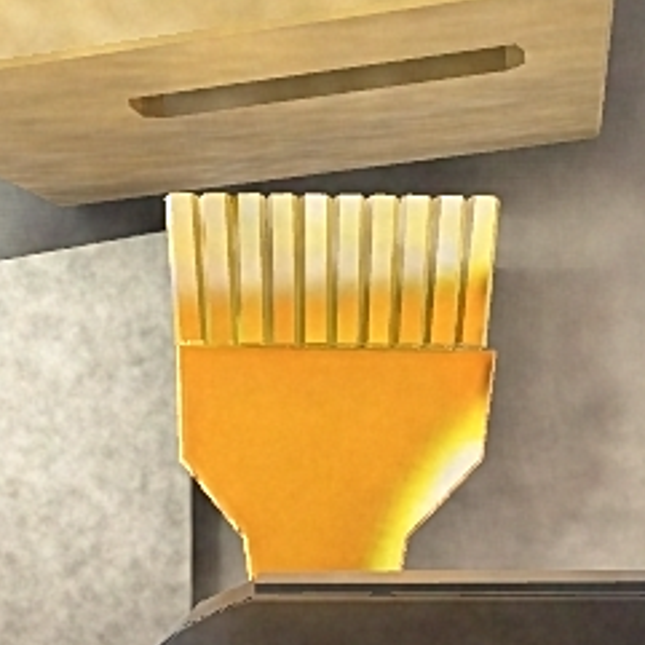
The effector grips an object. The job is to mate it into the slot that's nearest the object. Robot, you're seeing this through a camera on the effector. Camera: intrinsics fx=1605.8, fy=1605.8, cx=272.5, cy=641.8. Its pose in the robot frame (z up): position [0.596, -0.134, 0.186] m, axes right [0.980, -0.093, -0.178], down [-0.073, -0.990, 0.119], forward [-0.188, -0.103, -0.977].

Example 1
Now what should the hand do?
Tilt the object's rear end 6° to the right and 2° away from the viewer, pivoting on its leading end. Turn it 10° anticlockwise, as seen from its rear end. Move the object 9.3 mm toward the viewer. Then push it straight in.
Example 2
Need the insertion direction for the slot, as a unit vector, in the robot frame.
[0.00, 1.00, 0.00]
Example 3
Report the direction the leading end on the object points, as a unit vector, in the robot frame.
[0.09, 0.99, -0.05]
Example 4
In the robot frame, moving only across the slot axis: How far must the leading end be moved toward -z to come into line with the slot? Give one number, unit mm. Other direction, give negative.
-9.2
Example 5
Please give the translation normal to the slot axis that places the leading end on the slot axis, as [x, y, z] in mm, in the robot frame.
[1.5, 0.0, 9.2]
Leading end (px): x=332, y=199
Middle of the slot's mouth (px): x=325, y=83
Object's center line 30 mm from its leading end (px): x=328, y=508
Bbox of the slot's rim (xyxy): [128, 44, 525, 117]
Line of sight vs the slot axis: 77°
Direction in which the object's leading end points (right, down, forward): [0.01, -1.00, -0.07]
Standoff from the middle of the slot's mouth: 8.8 mm
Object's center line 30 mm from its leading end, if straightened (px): x=359, y=507
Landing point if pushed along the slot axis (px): x=324, y=106
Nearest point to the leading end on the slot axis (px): x=333, y=182
